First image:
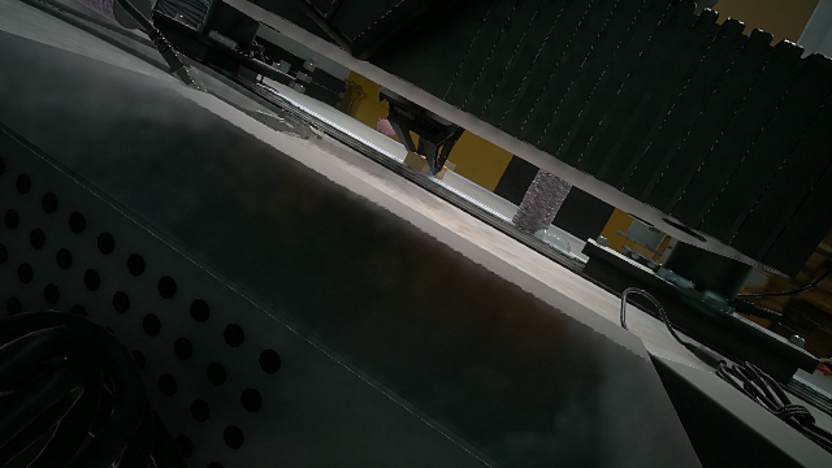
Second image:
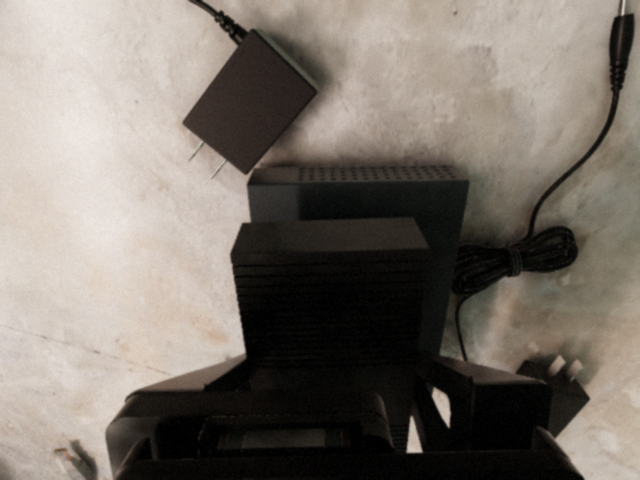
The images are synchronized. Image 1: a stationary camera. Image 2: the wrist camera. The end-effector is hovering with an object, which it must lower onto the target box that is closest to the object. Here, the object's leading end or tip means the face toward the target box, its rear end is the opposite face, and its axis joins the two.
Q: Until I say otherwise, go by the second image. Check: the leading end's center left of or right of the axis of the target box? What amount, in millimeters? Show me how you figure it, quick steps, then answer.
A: Leading end at (330, 353), target box at (353, 321)
Gap along the axis ≈ 27.3 mm
Pushed straight on, it lands at (329, 316)
Its miss has a component of 23.8 px left
Scale that way ≈ 1.85 px/mm
Offset = 23.8 / 1.85 = 12.9 mm
Answer: 12.9 mm left

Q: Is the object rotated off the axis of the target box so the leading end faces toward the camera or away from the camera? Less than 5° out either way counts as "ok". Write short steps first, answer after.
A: Leading end at (330, 353)
20 mm back along its center line: (332, 386)
If it were straight, that would be at (332, 387)
The difference has a component of 0.4 px toward the camera
At about 1.63 px/mm, that's 0.4 / 1.63 = 0.2 mm
Its rear end leans asin(0.2 / 20) = 1° that way, so its leading end points away from the camera
Answer: ok

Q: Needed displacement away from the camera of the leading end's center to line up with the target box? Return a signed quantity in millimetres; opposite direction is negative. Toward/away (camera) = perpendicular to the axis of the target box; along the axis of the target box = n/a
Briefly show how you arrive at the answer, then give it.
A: The second image: leading end at (330, 353), target box at (353, 321)
The first image: leading end at (408, 97), target box at (316, 196)
Let g be the gap along the axis, d the offset away from the second image's camera, and s the offset to the right in the second image
s ≈ -12.8 mm
In the second image it looks 13.7 mm out along the axis: 0.65 g + 0.76 d + 0.03 s = 13.7
In the first image it looks 28.8 mm out along the axis: 0.98 g + 0.08 d - 0.19 s = 28.8
Solving: g = 27.3 mm, d = -4.8 mm
Answer: 4.8

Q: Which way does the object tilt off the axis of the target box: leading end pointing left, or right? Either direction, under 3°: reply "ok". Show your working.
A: Leading end at (330, 353)
20 mm back along its center line: (332, 386)
If it were straight, that would be at (332, 387)
The difference has a component of 0.2 px right
At about 2.32 px/mm, that's 0.2 / 2.32 = 0.1 mm
Its rear end leans asin(0.1 / 20) = 0° that way
Answer: ok

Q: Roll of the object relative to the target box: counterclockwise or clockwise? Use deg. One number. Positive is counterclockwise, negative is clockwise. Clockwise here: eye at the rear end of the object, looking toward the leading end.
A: 1

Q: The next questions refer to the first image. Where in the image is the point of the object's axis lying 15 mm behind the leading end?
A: (440, 33)

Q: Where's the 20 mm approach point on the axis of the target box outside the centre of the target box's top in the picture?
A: (357, 109)

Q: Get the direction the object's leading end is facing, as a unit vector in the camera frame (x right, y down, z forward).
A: [-0.46, 0.87, 0.20]

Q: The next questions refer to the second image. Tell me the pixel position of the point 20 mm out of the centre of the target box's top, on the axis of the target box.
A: (356, 347)

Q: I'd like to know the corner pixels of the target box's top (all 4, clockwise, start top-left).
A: (245, 184), (471, 180), (429, 417), (271, 419)

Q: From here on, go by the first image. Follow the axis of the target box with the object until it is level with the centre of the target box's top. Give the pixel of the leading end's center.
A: (356, 205)

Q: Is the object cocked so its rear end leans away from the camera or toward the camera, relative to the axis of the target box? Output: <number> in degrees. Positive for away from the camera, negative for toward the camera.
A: 0
